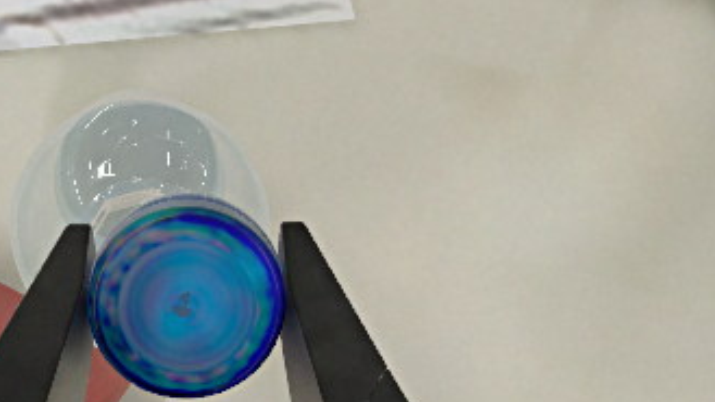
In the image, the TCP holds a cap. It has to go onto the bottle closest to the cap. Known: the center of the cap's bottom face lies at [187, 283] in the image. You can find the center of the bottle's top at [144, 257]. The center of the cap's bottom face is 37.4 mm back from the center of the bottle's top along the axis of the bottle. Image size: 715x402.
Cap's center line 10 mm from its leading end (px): [187, 298]
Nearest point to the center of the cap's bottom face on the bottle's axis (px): [147, 302]
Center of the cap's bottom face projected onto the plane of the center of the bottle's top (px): [177, 243]
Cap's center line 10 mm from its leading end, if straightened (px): [191, 298]
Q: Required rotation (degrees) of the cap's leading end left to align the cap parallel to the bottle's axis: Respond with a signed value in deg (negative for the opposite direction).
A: 4
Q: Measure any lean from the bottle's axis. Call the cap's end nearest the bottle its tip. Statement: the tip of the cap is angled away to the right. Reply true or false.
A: true
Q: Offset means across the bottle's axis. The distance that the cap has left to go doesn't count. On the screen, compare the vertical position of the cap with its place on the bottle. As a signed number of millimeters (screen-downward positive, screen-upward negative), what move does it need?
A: +3 mm
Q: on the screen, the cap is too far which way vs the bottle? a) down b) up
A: b
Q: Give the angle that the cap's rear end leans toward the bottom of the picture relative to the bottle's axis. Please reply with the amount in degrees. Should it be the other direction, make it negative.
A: 0
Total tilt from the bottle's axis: 4 deg
